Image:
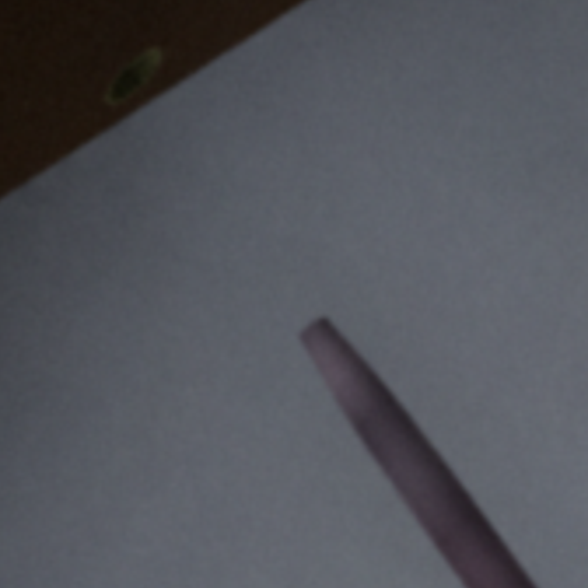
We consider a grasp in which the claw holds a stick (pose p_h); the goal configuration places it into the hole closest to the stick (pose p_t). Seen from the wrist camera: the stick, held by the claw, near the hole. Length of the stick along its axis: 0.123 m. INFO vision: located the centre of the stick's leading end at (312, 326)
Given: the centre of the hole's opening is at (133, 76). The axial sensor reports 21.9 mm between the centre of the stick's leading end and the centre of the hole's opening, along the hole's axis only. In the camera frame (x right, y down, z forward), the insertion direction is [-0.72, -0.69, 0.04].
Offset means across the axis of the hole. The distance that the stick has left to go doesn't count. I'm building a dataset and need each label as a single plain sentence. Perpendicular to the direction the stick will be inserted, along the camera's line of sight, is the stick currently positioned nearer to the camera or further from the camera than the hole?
It is positioned further from the camera.
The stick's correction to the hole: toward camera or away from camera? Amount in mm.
Toward camera, 4 mm.
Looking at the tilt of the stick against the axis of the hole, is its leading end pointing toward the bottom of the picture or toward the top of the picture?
up
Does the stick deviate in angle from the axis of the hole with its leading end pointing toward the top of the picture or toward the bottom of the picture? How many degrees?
10° up
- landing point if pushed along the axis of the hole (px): (106, 128)
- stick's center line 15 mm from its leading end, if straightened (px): (454, 463)
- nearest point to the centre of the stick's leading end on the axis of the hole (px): (344, 278)
